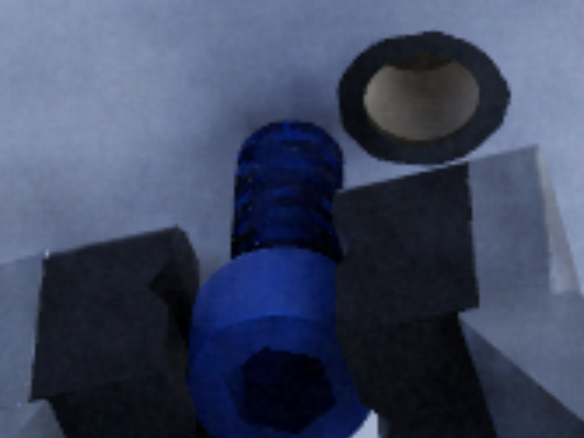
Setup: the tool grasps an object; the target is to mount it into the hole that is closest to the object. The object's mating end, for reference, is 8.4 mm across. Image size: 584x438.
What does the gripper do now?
Swing the object's back end 2° to the right and 4° further from the camera, pivoting on its leading end. Shift the object 10.2 mm to the right and 3.3 mm nearer to the camera. Then guide it straight in.
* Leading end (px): (290, 161)
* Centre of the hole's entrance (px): (422, 101)
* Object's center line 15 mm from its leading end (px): (281, 277)
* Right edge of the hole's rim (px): (480, 99)
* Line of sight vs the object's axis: 34°
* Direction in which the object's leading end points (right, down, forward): [0.07, -0.60, 0.80]
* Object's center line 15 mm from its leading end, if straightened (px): (289, 288)
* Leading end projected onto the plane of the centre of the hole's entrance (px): (290, 140)
